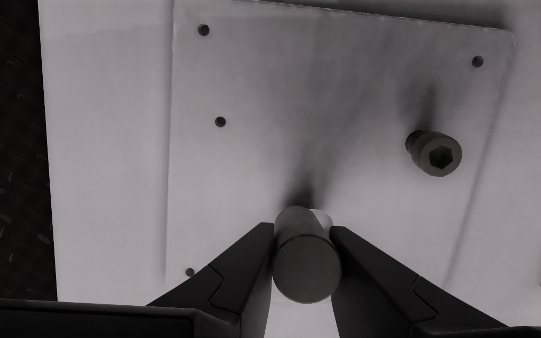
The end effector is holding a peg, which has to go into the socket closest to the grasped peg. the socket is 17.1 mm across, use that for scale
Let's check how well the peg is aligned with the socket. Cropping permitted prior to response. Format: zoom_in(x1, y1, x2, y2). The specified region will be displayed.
zoom_in(170, 88, 420, 338)
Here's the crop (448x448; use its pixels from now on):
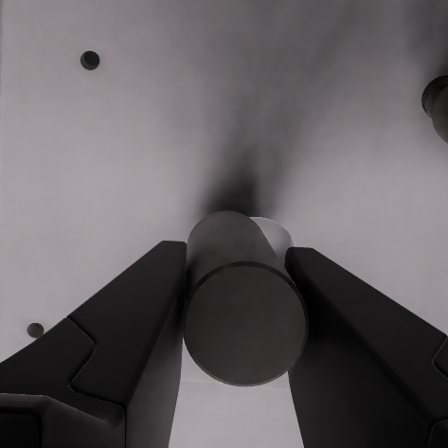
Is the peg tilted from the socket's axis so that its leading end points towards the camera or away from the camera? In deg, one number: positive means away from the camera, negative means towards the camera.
+14.9
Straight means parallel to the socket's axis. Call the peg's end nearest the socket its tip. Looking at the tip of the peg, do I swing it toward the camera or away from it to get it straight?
Toward
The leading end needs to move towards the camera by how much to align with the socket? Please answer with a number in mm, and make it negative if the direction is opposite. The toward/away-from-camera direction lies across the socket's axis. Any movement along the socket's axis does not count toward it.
-5.3
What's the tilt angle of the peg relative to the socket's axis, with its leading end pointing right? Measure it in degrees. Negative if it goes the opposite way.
-2.2
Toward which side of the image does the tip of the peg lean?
Left
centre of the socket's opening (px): (254, 255)
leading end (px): (226, 250)
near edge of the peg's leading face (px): (219, 211)
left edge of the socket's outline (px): (214, 261)
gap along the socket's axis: 6.7 mm
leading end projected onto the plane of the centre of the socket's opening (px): (224, 236)
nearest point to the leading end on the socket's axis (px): (257, 270)
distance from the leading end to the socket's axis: 7.7 mm
